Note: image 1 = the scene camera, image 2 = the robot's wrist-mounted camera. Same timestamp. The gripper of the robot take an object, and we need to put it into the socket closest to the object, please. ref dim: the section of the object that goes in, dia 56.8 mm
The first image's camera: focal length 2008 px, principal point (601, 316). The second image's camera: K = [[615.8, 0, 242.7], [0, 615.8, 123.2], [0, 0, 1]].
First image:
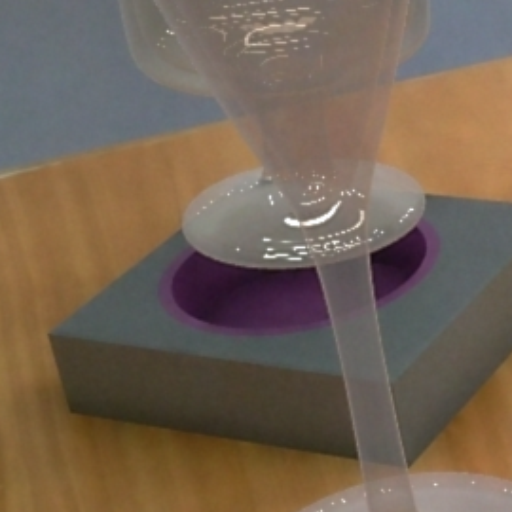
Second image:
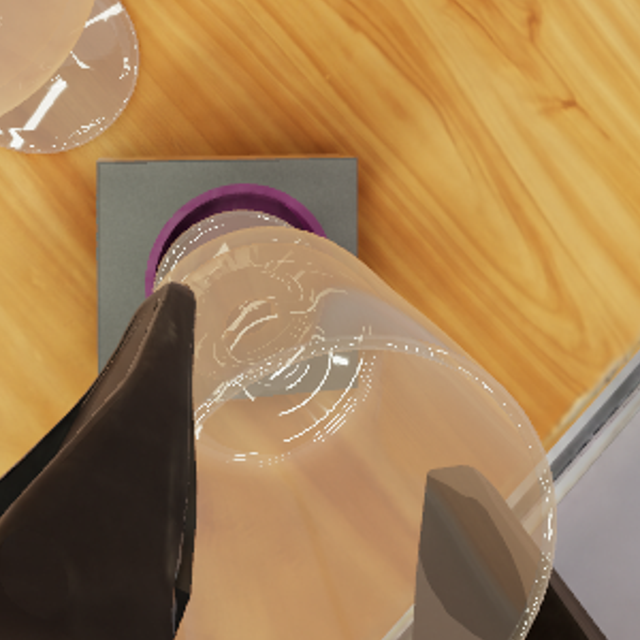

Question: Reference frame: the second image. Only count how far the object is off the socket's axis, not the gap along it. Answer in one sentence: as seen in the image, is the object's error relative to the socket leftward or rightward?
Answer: Its error is leftward.
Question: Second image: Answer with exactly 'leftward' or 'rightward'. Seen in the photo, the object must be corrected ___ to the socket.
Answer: rightward
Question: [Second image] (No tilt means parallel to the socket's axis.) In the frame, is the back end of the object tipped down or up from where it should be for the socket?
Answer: down
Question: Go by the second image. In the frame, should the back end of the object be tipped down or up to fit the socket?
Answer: up
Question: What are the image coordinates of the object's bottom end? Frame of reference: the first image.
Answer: (305, 219)
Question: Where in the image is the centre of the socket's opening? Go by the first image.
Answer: (299, 264)
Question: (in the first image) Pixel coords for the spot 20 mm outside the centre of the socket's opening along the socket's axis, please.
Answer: (283, 189)
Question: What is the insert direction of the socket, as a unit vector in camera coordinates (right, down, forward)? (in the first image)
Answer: [0.11, 0.87, 0.48]
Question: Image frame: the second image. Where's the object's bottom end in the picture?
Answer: (239, 293)
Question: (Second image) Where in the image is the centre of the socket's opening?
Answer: (242, 280)
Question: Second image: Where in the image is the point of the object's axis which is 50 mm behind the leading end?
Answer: (268, 361)
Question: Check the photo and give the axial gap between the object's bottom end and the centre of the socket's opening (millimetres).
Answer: 12 mm
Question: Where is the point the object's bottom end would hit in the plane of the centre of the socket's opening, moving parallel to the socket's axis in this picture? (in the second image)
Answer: (233, 284)
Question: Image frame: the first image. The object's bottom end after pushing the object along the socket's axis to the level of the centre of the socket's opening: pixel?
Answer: (314, 263)
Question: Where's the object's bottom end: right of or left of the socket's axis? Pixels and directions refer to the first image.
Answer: right
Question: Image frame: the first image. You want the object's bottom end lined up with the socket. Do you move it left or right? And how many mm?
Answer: left, 4 mm
